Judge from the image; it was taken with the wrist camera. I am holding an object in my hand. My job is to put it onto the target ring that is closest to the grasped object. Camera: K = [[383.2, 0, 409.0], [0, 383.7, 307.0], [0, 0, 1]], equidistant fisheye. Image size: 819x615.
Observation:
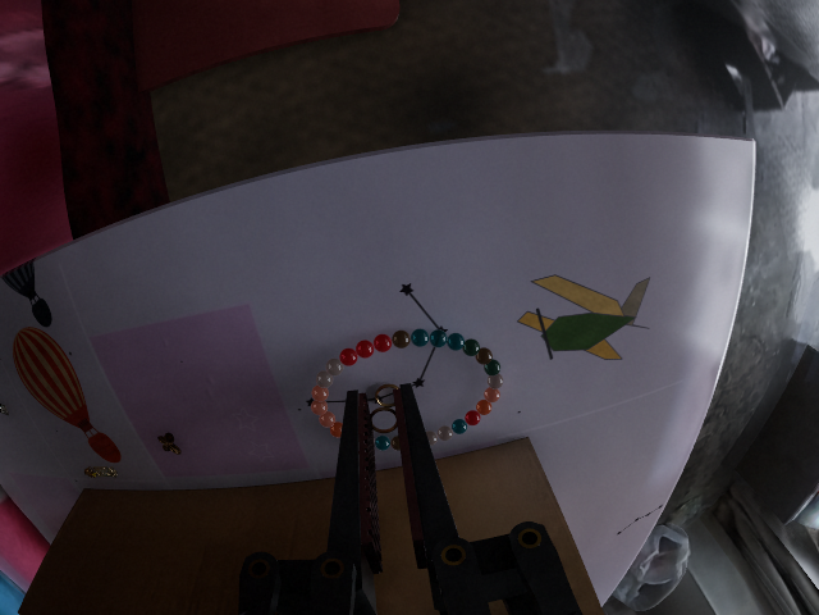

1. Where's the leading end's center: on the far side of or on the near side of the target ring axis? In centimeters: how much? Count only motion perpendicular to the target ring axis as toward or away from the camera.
Near side, 0.1 cm
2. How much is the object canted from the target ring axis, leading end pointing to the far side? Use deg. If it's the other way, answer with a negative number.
7
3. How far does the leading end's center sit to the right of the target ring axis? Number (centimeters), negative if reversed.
-0.4
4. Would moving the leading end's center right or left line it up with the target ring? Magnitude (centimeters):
Right, 0.4 cm
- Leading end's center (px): (383,419)
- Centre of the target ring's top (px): (389,397)
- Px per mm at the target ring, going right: 2.2
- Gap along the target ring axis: 1.6 cm
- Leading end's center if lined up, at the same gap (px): (392,419)
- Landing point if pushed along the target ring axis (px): (381,397)
